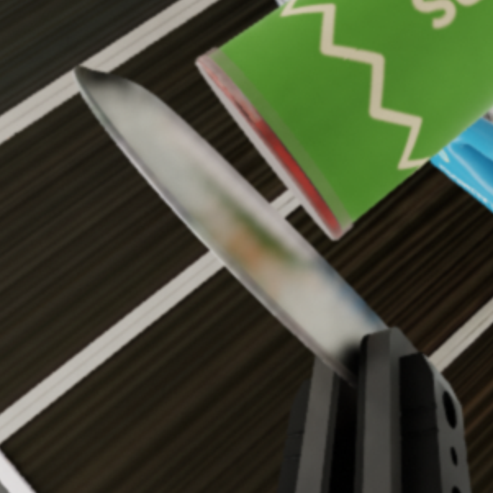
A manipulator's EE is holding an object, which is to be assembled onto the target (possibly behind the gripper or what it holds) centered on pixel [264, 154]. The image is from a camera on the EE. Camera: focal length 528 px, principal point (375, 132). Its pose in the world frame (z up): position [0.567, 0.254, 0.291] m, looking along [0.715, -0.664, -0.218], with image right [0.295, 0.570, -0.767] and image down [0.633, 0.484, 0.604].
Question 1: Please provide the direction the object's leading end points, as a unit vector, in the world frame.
[-0.08, -0.08, -0.99]
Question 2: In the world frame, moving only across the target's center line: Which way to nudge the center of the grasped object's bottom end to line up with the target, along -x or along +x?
-x
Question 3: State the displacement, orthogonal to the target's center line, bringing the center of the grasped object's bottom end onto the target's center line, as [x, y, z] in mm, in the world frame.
[-15.9, -9.6, 0.0]
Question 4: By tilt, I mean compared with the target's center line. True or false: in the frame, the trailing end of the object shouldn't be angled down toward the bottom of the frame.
True
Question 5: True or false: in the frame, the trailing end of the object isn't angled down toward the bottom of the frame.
False
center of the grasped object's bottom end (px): (278, 217)
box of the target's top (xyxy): [193, 61, 335, 242]
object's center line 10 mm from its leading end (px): (255, 240)
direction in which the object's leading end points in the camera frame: [0.69, -0.69, 0.21]
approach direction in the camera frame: [0.77, -0.60, 0.22]
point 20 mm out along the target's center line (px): (210, 195)
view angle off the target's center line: 88°
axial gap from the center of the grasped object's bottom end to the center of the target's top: 8.4 mm
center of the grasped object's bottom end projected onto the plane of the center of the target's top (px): (300, 200)
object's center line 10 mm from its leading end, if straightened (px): (252, 238)
